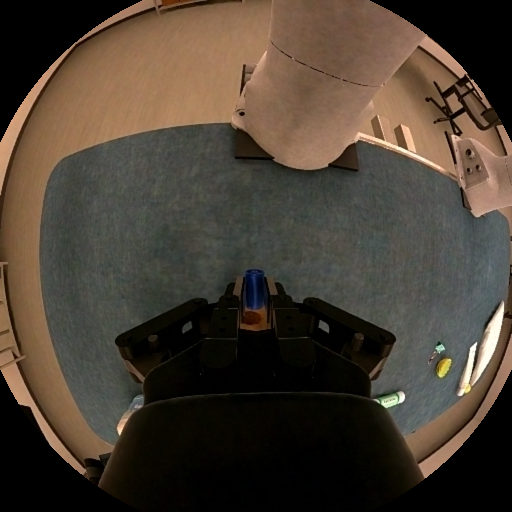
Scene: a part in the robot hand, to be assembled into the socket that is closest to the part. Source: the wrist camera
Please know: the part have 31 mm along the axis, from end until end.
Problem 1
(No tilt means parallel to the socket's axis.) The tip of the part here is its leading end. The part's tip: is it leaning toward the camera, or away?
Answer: toward
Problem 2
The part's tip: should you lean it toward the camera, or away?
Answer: away
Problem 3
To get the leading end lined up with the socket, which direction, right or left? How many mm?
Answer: left, 3 mm
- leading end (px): (254, 306)
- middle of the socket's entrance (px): (250, 317)
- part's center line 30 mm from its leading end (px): (254, 272)
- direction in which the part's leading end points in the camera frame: [0.00, 0.98, 0.19]
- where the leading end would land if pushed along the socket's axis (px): (253, 319)
